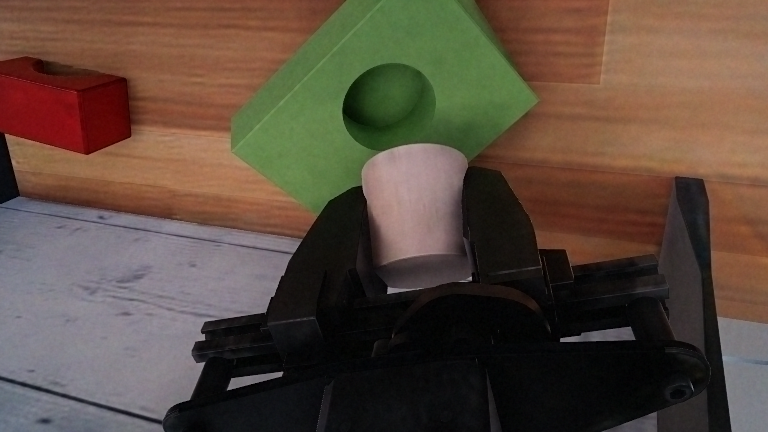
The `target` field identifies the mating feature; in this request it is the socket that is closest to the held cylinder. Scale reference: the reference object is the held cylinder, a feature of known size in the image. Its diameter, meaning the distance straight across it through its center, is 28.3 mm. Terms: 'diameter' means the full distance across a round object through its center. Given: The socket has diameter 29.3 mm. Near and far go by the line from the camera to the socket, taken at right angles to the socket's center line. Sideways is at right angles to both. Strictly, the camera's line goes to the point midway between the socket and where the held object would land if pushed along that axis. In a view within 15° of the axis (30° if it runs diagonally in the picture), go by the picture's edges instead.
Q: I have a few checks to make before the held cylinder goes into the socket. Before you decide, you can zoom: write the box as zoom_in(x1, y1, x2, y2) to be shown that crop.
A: zoom_in(220, 0, 610, 390)
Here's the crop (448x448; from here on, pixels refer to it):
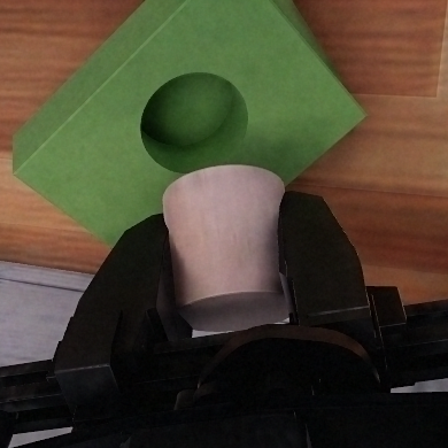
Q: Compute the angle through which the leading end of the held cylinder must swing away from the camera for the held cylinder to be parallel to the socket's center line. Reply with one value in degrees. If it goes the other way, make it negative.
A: 29
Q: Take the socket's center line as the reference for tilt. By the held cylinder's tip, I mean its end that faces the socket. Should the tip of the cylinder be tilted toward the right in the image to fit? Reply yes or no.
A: no
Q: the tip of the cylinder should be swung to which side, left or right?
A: left
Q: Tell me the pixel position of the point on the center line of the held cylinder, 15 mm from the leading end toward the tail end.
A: (229, 253)
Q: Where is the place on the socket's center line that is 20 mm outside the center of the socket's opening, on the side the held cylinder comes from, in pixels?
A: (211, 159)
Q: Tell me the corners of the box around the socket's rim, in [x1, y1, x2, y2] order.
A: [140, 72, 247, 173]
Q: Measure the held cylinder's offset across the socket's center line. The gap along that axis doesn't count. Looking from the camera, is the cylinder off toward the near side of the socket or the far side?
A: Far side
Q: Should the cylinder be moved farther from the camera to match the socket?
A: No
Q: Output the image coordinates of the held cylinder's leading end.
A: (223, 193)
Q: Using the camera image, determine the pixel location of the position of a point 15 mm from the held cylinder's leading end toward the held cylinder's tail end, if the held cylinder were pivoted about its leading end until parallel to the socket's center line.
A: (239, 228)
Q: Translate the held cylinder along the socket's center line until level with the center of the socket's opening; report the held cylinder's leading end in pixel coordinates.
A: (195, 134)
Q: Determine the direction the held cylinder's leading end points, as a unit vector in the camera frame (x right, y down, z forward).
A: [-0.08, -0.92, 0.38]
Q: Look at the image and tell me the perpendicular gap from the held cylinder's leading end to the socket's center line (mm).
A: 3
